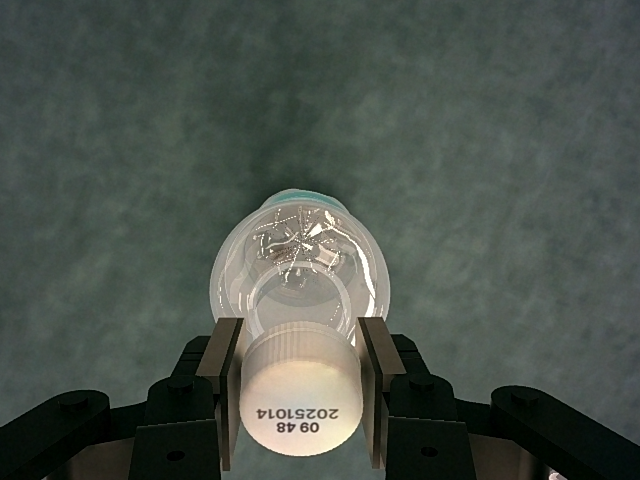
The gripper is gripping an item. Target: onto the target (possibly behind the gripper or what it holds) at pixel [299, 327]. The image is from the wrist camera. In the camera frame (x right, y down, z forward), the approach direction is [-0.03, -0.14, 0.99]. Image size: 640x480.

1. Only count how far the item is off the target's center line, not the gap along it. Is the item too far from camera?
Yes
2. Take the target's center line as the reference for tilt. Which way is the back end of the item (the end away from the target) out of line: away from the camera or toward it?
Away from the camera
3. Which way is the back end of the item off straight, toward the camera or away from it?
Away from the camera, by 17°.
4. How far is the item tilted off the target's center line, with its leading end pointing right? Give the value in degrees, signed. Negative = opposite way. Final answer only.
-1
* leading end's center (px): (301, 371)
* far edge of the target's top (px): (297, 373)
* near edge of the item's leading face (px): (302, 320)
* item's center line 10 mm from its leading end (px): (301, 397)
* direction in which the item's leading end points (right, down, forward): [-0.03, -0.42, 0.91]
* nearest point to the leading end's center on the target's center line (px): (298, 334)
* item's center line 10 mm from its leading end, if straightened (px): (301, 386)
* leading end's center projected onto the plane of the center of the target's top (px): (301, 363)
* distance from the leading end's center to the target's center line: 10 mm
